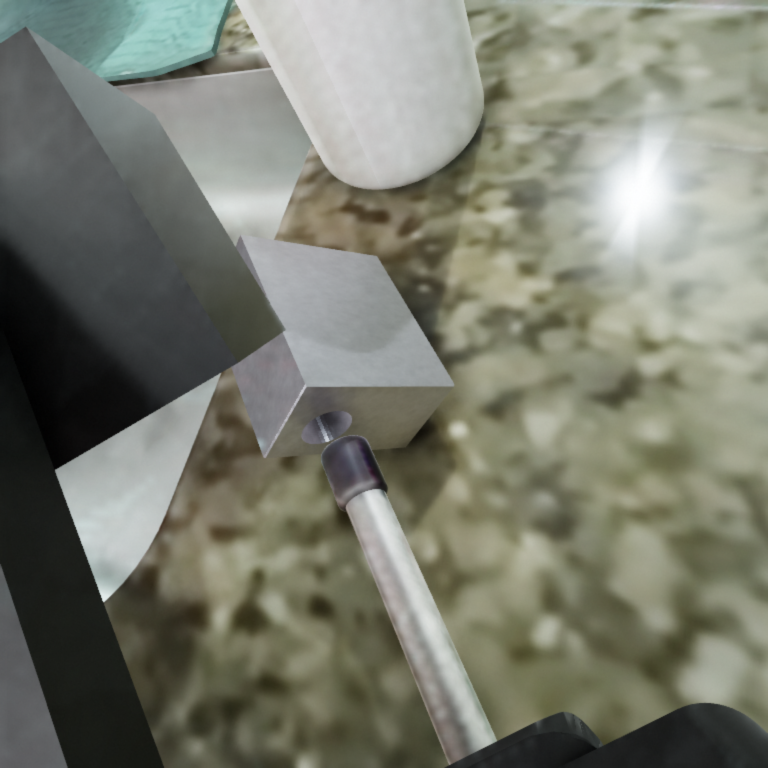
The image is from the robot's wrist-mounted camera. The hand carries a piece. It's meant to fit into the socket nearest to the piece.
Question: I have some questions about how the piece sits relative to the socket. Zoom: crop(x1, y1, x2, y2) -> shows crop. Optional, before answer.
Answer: crop(200, 310, 480, 590)
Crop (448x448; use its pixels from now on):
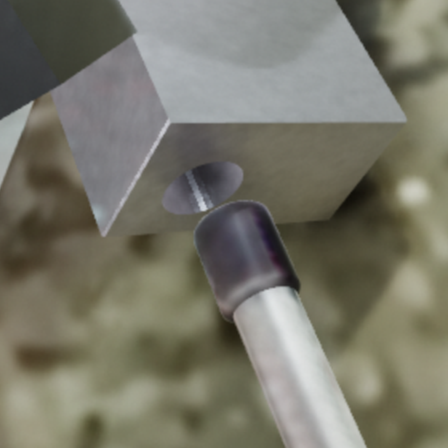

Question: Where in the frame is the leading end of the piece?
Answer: [229, 221]

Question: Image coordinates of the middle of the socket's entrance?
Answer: [203, 188]

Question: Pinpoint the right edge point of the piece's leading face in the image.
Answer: [266, 205]

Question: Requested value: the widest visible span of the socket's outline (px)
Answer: 86 px

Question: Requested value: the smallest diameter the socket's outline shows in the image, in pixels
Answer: 43 px

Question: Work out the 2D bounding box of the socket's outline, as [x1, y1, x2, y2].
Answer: [162, 161, 243, 214]

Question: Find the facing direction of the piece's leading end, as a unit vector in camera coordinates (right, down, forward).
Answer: [-0.37, -0.75, 0.55]

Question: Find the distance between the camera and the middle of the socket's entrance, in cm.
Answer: 17.1 cm

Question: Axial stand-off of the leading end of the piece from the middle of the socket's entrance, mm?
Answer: 5.9 mm

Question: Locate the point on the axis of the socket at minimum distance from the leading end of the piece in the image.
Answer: [215, 216]

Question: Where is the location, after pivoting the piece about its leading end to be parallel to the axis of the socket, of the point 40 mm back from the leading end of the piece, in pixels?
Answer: [323, 433]

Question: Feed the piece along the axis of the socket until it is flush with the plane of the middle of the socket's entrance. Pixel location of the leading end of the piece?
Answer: [217, 194]

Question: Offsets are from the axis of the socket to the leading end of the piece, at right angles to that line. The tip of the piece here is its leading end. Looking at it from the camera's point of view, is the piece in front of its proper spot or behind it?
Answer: behind

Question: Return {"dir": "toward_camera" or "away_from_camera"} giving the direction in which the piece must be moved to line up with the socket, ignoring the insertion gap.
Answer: {"dir": "toward_camera"}

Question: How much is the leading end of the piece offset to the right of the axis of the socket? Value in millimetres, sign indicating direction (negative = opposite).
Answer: +1.8

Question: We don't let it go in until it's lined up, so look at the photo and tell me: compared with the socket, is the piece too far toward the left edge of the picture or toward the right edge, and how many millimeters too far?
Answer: Toward the right edge, 1.8 mm

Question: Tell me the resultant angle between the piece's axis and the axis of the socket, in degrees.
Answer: 2 degrees
